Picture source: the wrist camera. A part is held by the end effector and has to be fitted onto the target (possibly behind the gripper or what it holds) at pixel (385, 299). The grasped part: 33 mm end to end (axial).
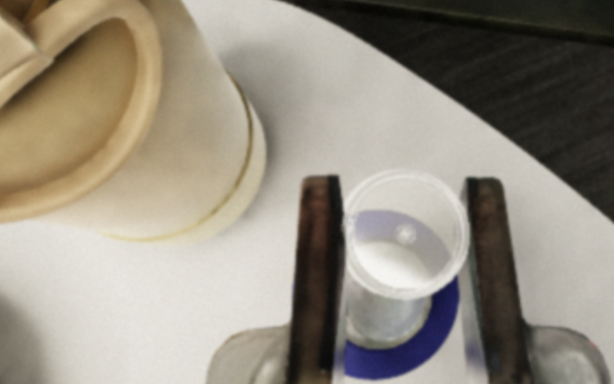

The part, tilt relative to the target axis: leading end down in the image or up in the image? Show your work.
Leading end at (400, 232)
30 mm back along its center line: (405, 233)
If it were straight, that would be at (414, 220)
The difference has a component of 13.2 px down in the image
At about 6.04 px/mm, that's 13.2 / 6.04 = 2.2 mm
Its tail end leans asin(2.2 / 30) = 4° that way, so its leading end points up in the image
Answer: Up

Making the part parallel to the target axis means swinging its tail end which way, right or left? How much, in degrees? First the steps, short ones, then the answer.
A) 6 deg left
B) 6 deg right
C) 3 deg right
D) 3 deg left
Leading end at (400, 232)
30 mm back along its center line: (405, 233)
If it were straight, that would be at (414, 220)
The difference has a component of 9.4 px left
At about 5.99 px/mm, that's 9.4 / 5.99 = 1.6 mm
Its tail end leans asin(1.6 / 30) = 3° that way, so its leading end points right
Answer: C

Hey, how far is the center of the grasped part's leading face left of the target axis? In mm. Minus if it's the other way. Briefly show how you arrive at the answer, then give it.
Leading end at (400, 232), target at (385, 299)
Gap along the axis ≈ 3.1 mm
Pushed straight on, it lands at (398, 233)
Its miss has a component of 13.2 px right
Scale that way ≈ 4.58 px/mm
Offset = 13.2 / 4.58 = 2.9 mm
Answer: -2.9

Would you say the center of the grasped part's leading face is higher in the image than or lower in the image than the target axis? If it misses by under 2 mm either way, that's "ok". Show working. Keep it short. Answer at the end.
Leading end at (400, 232), target at (385, 299)
Gap along the axis ≈ 3.1 mm
Pushed straight on, it lands at (398, 233)
Its miss has a component of 66.1 px up in the image
Scale that way ≈ 4.67 px/mm
Offset = 66.1 / 4.67 = 14.2 mm
Answer: Higher

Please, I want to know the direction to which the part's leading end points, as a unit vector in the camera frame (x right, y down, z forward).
[-0.01, 0.14, 0.99]

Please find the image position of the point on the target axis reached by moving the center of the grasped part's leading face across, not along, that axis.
(386, 300)
